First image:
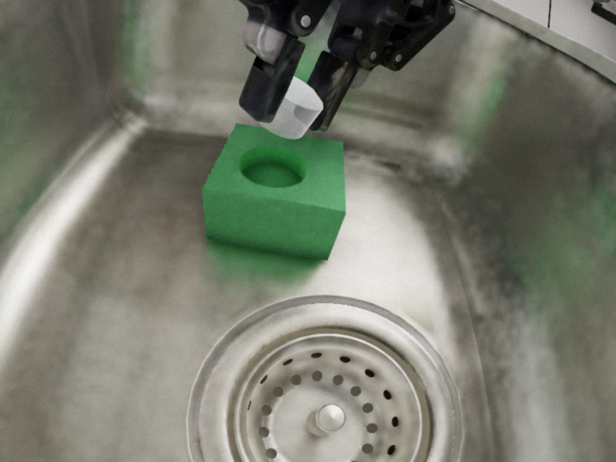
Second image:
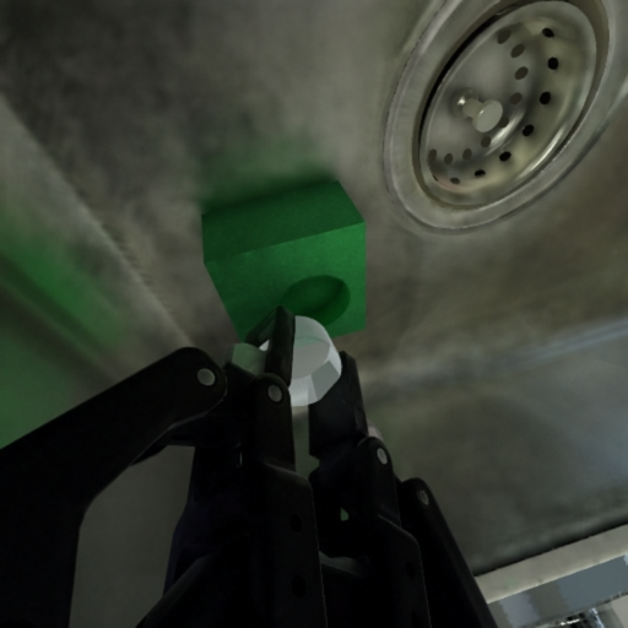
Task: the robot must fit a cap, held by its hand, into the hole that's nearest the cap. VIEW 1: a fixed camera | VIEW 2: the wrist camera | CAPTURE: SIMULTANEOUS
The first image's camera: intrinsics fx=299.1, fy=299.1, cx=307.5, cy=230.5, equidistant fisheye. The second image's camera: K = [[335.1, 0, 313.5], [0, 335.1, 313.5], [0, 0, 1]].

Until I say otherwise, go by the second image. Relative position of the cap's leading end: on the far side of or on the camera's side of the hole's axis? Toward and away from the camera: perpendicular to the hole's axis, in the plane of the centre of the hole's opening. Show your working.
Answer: The second image: leading end at [294, 349], hole at [314, 304]
The first image: leading end at [277, 118], hole at [273, 165]
Let g be the gap along the axis, d the offset away from the second image's camera, and s the offset to the right in the second image
s ≈ -13.4 mm
In the second image it looks 14.1 mm out along the axis: 0.74 g + 0.68 d + 0.04 s = 14.1
In the first image it looks -1.2 mm across the axis (right is positive): -1.0 d - 0.02 s = -1.2
Solving: g = 18.4 mm, d = 1.5 mm
So: far side
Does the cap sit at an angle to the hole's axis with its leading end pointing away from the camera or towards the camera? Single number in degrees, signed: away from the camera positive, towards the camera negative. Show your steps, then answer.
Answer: Leading end at [294, 349]
10 mm back along its center line: [298, 362]
If it were straight, that would be at [299, 369]
The difference has a component of 5.5 px towards the camera
At about 1.47 px/mm, that's 5.5 / 1.47 = 3.7 mm
Its rear end leans asin(3.7 / 10) = 22° that way, so its leading end points away from the camera
So: 22
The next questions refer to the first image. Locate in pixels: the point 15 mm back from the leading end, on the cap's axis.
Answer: [293, 94]
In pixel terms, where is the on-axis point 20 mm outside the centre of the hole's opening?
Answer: [278, 128]
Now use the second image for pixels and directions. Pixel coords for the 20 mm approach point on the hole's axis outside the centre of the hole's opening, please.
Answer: [326, 339]
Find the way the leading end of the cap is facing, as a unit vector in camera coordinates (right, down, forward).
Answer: [-0.21, -0.41, 0.89]
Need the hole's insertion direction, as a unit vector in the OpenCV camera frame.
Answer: [-0.25, -0.71, 0.66]
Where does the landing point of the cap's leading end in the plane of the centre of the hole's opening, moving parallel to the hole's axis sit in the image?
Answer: [285, 316]
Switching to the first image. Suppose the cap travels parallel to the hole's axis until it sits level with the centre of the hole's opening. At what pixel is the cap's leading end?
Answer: [273, 149]
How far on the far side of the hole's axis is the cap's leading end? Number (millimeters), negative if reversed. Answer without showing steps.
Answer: 13.4
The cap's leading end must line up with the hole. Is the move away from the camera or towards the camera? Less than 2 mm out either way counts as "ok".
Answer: towards
